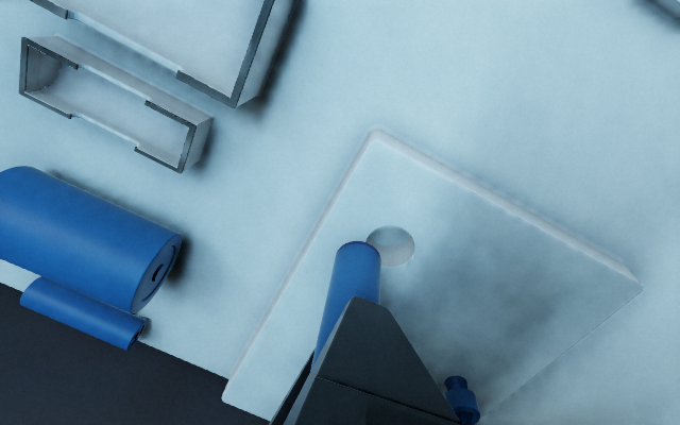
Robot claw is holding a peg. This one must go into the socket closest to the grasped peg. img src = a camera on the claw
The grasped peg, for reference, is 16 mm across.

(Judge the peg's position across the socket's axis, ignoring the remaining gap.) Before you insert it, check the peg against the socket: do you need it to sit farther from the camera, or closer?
Closer

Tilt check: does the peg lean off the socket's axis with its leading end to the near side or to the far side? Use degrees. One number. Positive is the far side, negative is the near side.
0

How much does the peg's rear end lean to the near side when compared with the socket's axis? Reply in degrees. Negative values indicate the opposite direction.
0

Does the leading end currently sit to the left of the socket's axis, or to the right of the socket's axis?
left
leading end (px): (358, 259)
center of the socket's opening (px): (389, 247)
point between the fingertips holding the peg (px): (349, 323)
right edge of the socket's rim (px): (414, 248)
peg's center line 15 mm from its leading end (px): (354, 287)
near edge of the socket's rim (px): (391, 226)
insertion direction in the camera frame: [0.11, -0.46, 0.88]
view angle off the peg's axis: 36°
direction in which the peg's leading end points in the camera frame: [0.11, -0.47, 0.87]
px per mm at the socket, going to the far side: 2.4
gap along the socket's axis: 1.2 mm
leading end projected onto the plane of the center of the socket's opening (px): (358, 257)
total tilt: 1°
